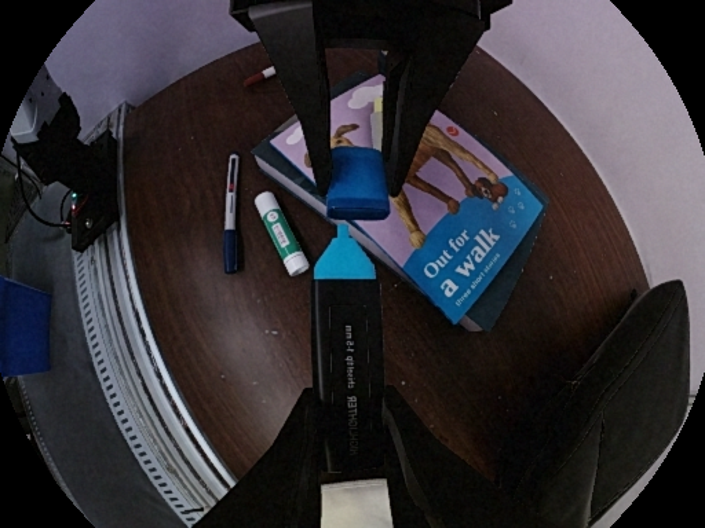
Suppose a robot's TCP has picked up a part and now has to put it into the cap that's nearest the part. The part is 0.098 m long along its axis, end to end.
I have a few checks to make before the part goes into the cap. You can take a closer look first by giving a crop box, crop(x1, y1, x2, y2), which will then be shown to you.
crop(260, 130, 430, 300)
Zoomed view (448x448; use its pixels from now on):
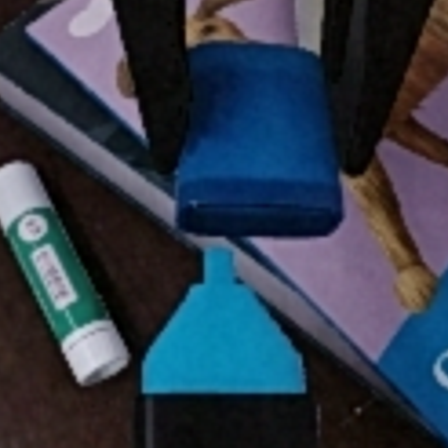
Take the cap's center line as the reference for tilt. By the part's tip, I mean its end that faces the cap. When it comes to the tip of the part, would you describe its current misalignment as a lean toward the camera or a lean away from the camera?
Away
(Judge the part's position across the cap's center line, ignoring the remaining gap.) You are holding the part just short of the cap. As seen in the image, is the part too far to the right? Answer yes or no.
No
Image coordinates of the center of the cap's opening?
(260, 221)
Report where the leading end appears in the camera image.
(218, 246)
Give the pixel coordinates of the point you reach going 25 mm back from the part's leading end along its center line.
(223, 400)
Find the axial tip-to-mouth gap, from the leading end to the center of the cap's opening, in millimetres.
4.0 mm
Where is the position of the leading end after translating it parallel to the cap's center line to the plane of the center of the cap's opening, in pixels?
(218, 223)
